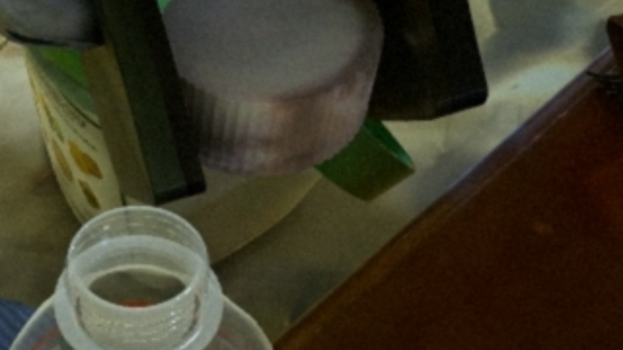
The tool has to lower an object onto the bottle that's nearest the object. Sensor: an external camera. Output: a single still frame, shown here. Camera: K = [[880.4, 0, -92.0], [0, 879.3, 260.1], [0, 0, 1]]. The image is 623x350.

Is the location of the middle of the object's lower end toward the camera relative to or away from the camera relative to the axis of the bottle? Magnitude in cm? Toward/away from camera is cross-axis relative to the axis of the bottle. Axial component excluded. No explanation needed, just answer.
0.57 cm away
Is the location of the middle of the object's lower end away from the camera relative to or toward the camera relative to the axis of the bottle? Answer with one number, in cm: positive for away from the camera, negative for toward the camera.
0.57
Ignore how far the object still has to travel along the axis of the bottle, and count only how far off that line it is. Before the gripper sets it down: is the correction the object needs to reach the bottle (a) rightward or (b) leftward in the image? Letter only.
b
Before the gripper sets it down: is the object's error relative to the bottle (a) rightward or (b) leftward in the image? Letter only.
a
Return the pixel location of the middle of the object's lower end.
(254, 102)
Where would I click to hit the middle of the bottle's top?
(136, 257)
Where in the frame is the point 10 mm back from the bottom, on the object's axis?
(262, 52)
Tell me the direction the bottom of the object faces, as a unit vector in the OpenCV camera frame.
[0.21, 0.57, 0.79]
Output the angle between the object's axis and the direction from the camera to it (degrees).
45
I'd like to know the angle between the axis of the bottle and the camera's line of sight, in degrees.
36
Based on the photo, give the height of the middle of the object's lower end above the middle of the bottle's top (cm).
3.40
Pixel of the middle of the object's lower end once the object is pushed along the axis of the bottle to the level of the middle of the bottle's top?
(235, 238)
